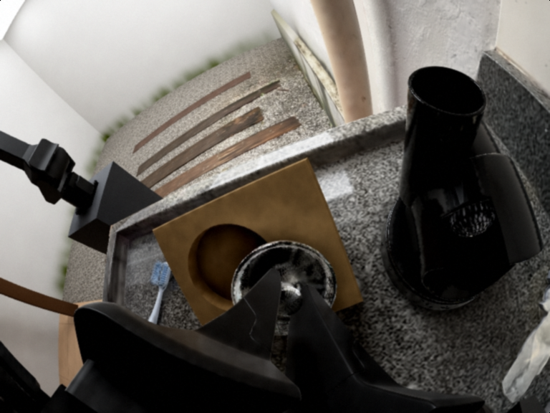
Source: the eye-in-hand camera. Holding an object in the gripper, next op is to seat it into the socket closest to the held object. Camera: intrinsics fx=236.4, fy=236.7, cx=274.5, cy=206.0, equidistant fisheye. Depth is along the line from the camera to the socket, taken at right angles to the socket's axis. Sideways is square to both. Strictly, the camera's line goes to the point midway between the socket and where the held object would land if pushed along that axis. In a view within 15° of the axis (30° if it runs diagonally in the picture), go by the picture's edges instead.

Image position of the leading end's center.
(283, 285)
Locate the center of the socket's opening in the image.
(231, 271)
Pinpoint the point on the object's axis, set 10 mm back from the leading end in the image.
(285, 295)
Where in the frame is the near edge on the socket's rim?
(249, 229)
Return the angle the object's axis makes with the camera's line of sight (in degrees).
26°
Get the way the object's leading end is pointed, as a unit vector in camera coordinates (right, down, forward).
[-0.04, -0.10, 0.99]
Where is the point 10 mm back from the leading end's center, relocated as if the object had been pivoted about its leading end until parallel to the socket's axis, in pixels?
(281, 296)
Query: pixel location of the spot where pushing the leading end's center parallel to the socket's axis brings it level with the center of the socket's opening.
(284, 280)
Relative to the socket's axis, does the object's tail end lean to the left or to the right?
right
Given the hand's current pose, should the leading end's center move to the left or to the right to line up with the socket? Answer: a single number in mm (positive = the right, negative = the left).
-24
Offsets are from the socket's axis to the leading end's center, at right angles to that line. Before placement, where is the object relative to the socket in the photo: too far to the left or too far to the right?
It's too far to the right.
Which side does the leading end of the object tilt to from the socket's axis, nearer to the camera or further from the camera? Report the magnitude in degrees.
further, 5°
